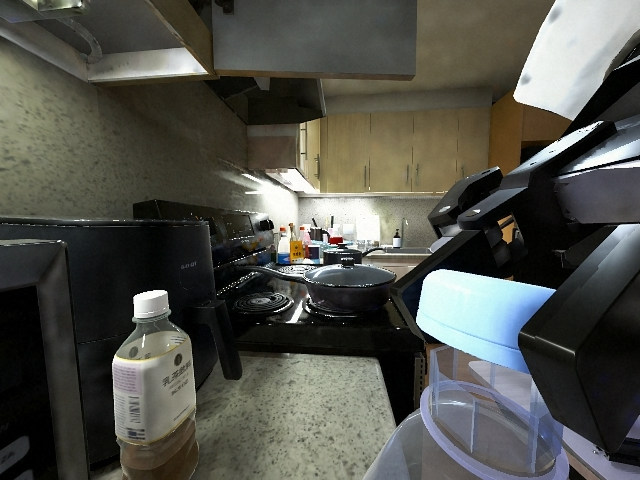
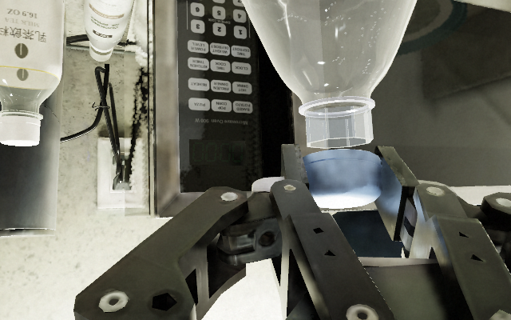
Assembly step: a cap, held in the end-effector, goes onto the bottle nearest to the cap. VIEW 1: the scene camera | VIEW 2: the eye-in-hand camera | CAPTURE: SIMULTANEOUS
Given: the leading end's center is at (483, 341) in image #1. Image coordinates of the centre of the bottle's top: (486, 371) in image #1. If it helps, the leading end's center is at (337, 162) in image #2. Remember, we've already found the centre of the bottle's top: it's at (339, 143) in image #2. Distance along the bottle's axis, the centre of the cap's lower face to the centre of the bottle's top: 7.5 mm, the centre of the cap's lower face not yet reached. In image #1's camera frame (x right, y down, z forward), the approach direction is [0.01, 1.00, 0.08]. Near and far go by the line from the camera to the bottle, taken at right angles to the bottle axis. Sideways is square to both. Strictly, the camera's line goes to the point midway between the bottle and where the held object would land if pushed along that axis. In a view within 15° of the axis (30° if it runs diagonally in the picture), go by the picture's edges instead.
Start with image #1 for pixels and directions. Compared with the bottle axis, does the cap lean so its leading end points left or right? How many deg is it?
Left, 5 deg
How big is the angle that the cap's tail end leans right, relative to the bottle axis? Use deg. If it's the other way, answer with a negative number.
5
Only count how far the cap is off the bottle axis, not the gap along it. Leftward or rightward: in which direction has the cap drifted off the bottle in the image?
Leftward
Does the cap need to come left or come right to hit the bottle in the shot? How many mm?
Right, 0.9 mm
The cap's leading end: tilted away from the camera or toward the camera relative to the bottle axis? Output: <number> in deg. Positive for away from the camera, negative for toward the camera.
-12
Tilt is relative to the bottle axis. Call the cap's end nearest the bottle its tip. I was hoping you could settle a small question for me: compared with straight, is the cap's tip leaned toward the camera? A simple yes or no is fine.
Yes
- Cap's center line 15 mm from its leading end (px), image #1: (492, 284)
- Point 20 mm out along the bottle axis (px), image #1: (490, 294)
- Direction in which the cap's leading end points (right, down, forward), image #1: [-0.18, 0.98, -0.03]
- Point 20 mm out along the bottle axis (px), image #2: (342, 193)
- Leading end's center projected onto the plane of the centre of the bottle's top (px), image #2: (336, 143)
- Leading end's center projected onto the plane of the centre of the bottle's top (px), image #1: (482, 369)
